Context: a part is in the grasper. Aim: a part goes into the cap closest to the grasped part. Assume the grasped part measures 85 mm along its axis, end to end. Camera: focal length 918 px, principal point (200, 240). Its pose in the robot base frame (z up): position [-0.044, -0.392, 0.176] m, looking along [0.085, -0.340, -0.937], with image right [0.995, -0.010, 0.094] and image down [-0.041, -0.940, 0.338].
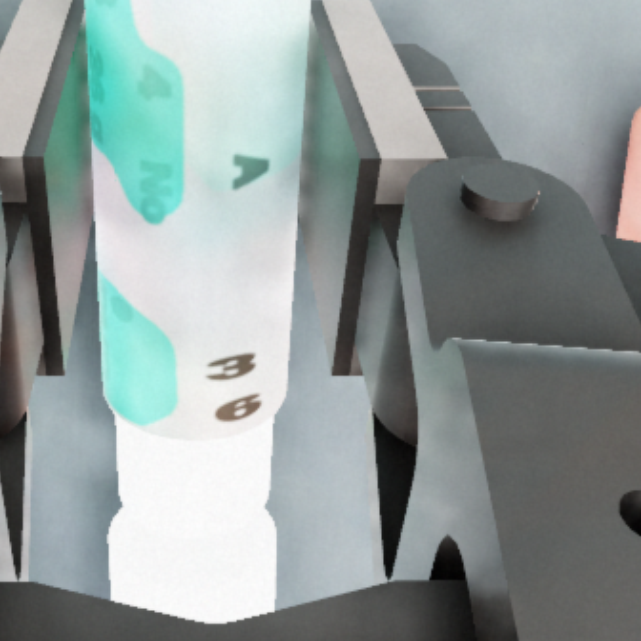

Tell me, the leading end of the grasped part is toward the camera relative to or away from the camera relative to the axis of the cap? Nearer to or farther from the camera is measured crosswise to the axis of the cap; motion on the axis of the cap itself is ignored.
Toward
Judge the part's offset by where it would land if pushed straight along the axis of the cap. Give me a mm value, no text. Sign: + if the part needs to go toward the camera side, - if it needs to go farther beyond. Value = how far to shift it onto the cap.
-2.2
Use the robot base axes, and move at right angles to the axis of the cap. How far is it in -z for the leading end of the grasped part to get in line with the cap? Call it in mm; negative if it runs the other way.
+2.3
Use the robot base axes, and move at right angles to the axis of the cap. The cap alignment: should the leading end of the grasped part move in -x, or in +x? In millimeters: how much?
-x, 0.2 mm
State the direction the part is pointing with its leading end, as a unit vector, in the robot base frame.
[-0.01, -0.99, -0.12]
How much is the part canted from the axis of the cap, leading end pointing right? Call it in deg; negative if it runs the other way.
-1
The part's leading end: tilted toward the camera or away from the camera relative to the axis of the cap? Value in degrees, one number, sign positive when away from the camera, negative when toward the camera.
+7
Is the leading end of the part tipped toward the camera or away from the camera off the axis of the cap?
Away
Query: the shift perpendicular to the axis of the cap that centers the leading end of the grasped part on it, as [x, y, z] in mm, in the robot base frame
[-0.2, 0.0, -2.3]
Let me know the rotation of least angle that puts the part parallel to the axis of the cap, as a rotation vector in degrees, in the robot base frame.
[-7, 0, 0]
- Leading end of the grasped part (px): (194, 484)
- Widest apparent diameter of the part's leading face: 150 px
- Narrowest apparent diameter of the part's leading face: 103 px
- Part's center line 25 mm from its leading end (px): (195, 326)
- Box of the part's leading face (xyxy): [118, 436, 268, 540]
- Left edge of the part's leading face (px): (118, 484)
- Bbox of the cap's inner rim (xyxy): [119, 488, 264, 580]
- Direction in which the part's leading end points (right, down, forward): [-0.01, 0.89, 0.45]
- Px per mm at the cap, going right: 7.1
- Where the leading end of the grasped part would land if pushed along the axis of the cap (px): (194, 541)
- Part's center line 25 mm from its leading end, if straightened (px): (191, 314)
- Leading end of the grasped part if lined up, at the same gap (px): (191, 474)
